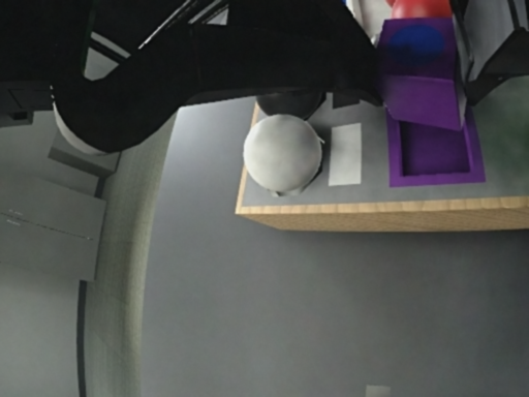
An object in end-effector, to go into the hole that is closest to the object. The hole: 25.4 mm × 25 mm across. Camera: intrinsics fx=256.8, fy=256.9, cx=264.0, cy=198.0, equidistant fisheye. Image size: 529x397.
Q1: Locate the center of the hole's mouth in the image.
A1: (432, 138)
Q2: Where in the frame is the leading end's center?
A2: (432, 95)
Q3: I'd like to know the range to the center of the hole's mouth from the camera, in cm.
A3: 9.0 cm
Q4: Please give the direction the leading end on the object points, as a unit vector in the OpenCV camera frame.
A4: [0.67, 0.26, 0.70]
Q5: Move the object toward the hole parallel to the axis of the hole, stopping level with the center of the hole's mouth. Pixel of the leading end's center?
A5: (435, 116)
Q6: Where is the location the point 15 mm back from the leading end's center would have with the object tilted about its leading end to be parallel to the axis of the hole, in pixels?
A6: (426, 60)
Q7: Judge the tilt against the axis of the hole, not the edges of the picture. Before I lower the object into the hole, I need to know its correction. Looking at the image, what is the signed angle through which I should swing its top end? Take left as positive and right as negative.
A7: -5°
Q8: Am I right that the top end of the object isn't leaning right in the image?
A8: Yes
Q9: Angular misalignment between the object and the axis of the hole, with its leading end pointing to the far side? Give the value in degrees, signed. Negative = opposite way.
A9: +1
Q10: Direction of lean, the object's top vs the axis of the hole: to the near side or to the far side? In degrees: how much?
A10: 1° to the near side
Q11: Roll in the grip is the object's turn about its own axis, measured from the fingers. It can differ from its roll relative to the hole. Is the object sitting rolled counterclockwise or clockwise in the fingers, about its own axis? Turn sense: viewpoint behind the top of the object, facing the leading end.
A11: Clockwise
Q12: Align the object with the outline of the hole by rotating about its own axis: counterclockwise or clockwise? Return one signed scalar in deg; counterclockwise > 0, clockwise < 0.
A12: +20
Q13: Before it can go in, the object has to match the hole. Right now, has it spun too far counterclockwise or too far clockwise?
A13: clockwise
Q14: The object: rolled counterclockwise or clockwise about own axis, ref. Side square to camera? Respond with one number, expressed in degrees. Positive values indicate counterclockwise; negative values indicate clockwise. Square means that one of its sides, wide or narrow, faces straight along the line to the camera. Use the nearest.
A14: -23
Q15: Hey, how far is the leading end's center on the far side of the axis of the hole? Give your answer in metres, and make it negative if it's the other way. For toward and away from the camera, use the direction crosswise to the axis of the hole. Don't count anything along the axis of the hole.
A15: +0.0087
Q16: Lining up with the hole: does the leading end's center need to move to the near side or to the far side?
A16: Near side
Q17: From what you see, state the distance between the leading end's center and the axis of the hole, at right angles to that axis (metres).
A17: 0.0089
